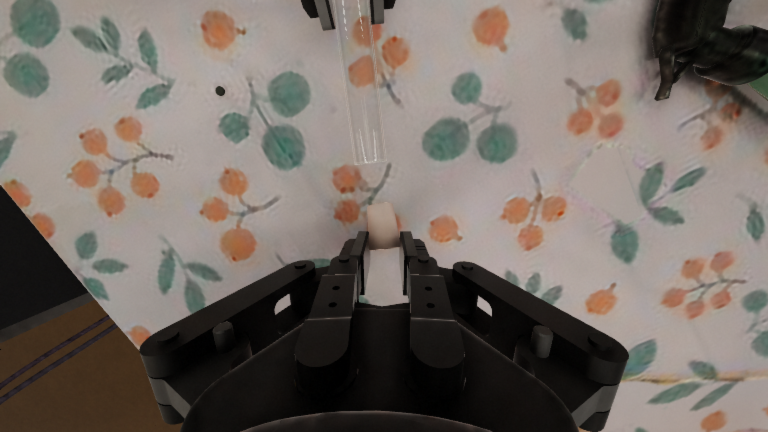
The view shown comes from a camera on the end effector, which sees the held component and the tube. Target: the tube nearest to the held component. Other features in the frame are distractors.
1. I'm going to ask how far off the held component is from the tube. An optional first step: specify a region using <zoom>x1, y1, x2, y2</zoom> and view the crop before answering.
<zoom>310, 110, 460, 260</zoom>
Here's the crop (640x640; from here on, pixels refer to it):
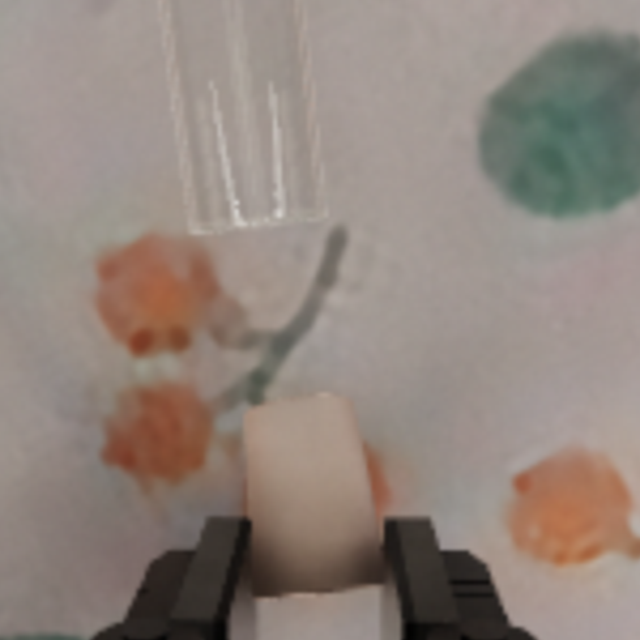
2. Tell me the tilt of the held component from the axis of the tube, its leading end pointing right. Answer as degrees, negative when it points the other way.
0
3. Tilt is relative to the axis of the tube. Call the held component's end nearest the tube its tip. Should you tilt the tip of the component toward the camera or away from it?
toward
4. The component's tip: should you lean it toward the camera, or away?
toward
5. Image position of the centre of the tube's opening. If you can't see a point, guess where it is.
(258, 226)
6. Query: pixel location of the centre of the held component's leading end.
(298, 406)
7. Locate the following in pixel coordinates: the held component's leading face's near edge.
(298, 395)
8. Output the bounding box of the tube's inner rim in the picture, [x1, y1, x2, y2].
[198, 219, 319, 233]
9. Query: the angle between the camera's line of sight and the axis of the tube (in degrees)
89°
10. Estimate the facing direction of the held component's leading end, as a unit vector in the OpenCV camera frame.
[-0.12, -0.98, 0.14]
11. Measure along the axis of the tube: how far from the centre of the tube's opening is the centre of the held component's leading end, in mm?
26 mm
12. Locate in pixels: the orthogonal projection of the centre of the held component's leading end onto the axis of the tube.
(281, 408)
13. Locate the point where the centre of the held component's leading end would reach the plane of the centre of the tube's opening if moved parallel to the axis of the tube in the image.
(277, 224)
